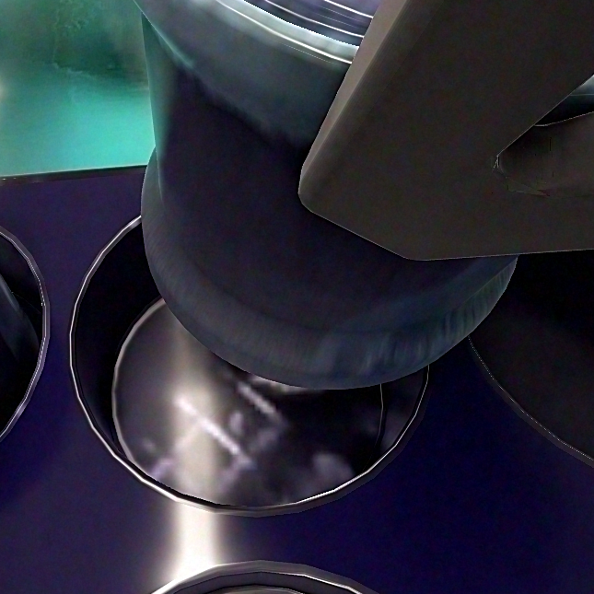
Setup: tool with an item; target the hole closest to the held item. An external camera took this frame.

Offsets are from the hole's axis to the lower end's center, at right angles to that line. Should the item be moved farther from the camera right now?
No
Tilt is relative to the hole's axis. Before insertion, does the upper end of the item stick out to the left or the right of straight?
right
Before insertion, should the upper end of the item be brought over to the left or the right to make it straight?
left
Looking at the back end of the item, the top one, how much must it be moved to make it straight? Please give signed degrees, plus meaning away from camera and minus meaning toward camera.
+4.1°
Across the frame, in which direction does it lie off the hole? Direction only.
right
